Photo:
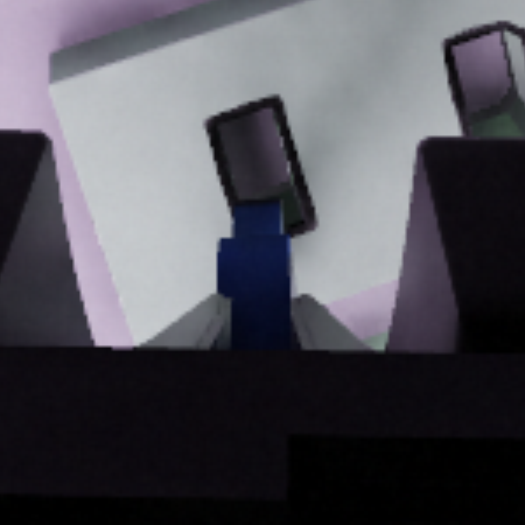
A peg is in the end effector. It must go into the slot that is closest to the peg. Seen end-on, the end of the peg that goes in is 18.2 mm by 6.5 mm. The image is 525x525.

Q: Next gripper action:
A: Swing the peg's tail end 12° to the right, pivoting on its leading end. Twist it 8° anticlockwise, as seen from its tail end. Shift the peg 3 mm to the right and 9 mm toward the viewer. Then guide it straight in.
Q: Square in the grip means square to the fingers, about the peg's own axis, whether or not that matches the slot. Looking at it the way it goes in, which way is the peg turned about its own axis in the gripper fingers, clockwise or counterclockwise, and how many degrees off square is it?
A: 7° counterclockwise
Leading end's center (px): (264, 253)
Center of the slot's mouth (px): (261, 175)
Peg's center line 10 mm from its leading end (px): (262, 308)
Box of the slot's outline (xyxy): [215, 105, 306, 243]
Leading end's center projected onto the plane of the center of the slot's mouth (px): (257, 230)
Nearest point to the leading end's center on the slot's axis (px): (268, 196)
